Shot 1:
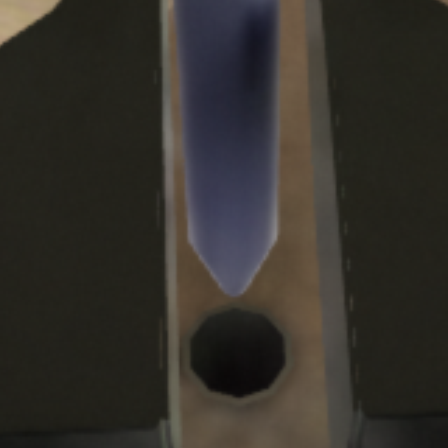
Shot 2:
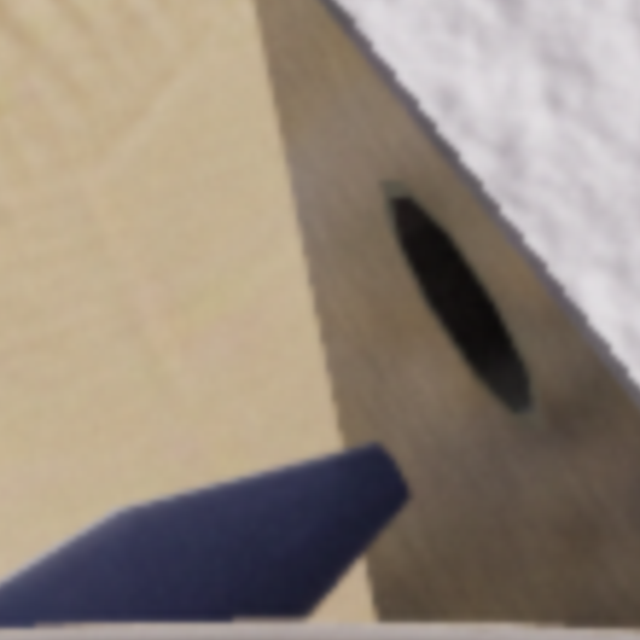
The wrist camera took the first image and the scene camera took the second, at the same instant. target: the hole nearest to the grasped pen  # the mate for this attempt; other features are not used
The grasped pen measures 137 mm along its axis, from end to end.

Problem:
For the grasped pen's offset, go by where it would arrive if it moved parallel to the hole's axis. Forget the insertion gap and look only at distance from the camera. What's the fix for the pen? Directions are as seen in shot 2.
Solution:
Move it toward the camera.
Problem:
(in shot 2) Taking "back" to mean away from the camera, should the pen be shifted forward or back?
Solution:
forward
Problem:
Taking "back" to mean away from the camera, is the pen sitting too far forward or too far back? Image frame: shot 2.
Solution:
too far back
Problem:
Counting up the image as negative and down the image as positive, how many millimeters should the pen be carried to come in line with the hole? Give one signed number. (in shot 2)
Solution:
-5 mm
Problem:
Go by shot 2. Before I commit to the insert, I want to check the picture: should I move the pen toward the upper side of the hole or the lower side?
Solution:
Move it toward the upper side in the picture.
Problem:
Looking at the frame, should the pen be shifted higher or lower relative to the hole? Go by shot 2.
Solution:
Higher
